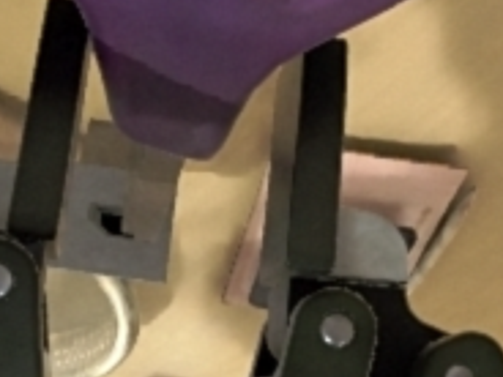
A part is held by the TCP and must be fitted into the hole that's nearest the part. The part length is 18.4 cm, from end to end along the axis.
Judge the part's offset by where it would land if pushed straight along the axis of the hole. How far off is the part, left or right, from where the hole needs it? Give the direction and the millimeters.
5.6 mm right
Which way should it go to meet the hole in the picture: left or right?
Left
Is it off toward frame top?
No
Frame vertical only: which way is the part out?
Toward the bottom
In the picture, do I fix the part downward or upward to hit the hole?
Fix it upward in the picture.
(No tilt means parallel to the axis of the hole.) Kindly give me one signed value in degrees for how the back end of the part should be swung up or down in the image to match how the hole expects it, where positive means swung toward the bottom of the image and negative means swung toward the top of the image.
+15°
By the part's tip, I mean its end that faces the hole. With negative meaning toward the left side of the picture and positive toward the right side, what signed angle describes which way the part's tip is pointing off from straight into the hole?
-4°
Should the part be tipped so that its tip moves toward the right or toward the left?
Its tip should move toward the right.
